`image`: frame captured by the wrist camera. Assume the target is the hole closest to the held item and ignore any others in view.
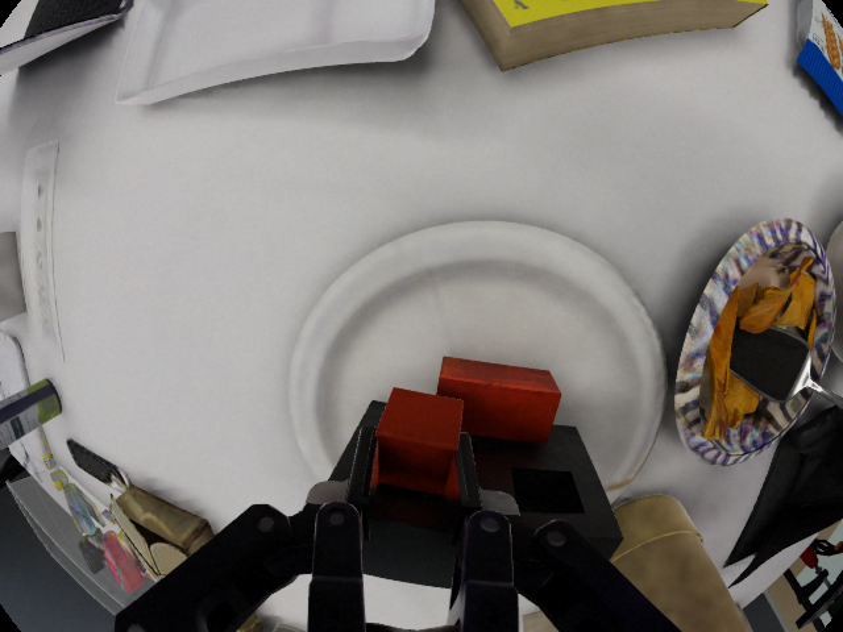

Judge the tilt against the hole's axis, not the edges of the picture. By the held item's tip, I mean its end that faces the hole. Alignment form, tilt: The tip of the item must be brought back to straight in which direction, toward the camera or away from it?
The tip must be brought back 11° toward the camera.
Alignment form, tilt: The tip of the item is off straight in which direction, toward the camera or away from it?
The tip is off straight by 11° away from the camera.
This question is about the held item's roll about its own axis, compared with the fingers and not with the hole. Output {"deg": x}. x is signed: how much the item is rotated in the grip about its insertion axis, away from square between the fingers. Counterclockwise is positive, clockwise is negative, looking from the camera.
{"deg": -9}
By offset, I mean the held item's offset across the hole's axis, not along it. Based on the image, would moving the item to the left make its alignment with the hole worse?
No
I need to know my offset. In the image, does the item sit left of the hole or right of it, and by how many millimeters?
Right of it, 1.8 mm
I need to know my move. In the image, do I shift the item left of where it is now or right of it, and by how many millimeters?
Left of it, 1.8 mm
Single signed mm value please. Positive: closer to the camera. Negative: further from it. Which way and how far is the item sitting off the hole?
-1.5
